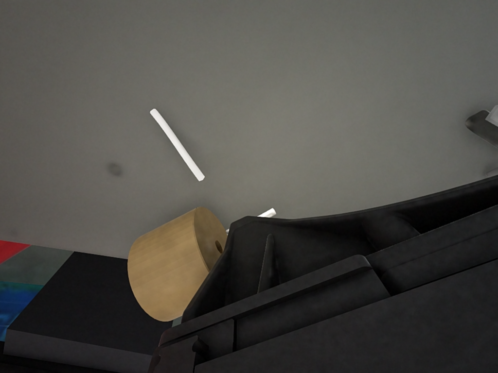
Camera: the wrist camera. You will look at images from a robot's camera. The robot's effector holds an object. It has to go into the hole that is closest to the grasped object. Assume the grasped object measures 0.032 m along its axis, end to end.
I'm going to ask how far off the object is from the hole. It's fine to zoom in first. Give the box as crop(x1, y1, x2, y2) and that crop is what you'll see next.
crop(180, 190, 280, 290)
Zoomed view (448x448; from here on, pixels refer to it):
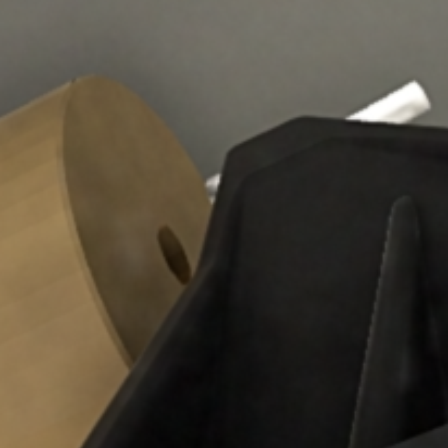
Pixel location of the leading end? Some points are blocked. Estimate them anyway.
(211, 193)
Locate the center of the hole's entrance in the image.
(174, 254)
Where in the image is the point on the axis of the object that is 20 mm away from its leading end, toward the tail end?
(343, 132)
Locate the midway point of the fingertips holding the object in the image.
(280, 150)
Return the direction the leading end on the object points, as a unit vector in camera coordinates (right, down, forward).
[-0.87, 0.44, 0.23]
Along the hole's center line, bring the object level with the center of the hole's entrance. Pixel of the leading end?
(163, 216)
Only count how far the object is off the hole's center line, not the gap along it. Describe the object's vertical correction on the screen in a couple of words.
Move it down
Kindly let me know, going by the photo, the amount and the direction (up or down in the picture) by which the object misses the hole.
Up, 5.1 mm
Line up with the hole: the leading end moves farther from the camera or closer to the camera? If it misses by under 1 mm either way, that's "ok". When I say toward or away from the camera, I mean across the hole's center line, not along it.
Closer
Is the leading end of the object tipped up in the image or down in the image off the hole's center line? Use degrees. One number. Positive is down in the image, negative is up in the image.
-1
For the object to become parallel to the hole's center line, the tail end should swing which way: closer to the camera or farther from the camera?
Farther
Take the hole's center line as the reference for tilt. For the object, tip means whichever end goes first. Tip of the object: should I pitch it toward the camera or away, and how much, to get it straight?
Toward, 6°
